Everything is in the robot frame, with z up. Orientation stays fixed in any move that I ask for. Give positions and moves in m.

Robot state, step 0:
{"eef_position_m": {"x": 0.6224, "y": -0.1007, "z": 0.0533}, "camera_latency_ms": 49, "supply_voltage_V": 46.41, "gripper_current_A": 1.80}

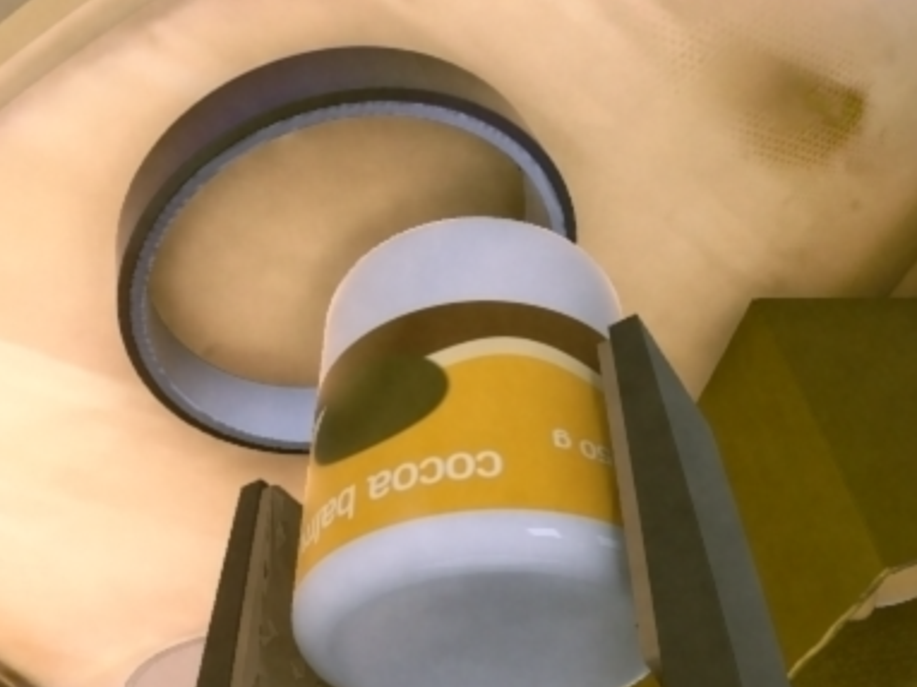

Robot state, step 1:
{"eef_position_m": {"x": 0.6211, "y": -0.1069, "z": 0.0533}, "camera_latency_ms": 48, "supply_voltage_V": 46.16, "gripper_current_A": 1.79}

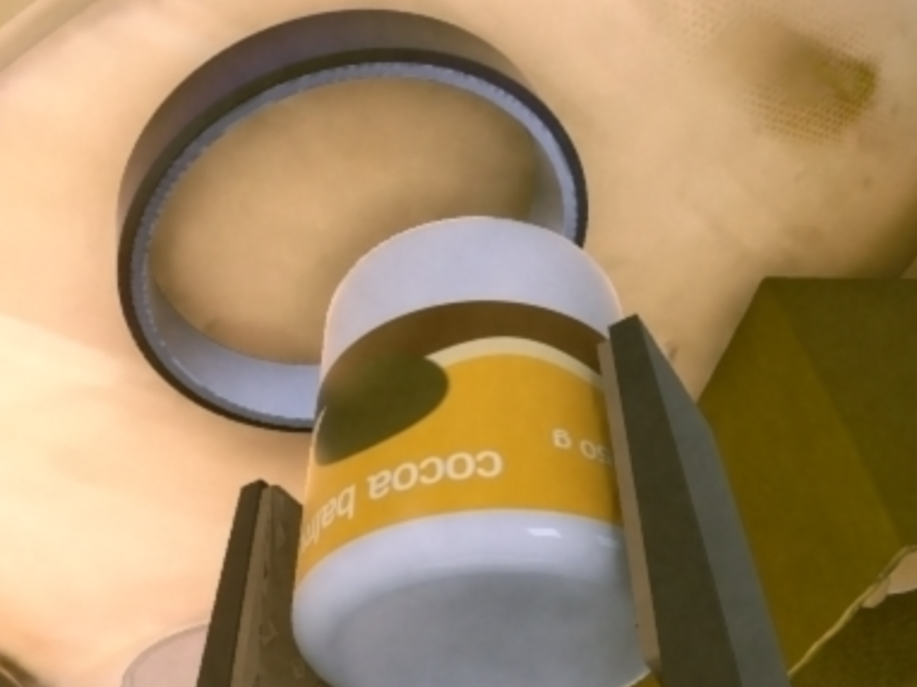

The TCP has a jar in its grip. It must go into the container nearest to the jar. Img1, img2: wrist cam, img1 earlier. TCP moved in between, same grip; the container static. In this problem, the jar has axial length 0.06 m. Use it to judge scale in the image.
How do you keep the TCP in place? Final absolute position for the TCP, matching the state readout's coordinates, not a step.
{"x": 0.6211, "y": -0.1069, "z": 0.0533}

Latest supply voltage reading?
46.16 V
